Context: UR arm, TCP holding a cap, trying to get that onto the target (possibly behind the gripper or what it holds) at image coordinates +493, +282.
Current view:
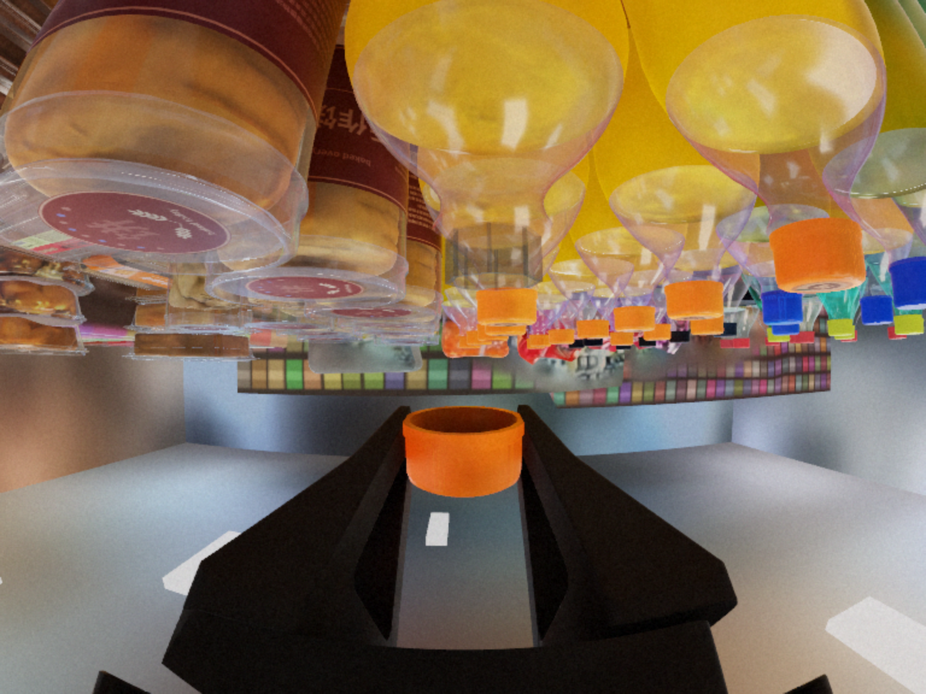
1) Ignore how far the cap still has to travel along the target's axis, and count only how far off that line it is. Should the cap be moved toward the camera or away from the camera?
away from the camera
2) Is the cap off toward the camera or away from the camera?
toward the camera
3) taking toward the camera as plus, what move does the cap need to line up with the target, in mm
-3 mm
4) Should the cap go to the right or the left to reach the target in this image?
The right
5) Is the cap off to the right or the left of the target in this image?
The left
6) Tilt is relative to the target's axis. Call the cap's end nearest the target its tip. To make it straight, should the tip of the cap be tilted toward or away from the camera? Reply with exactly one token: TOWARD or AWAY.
AWAY
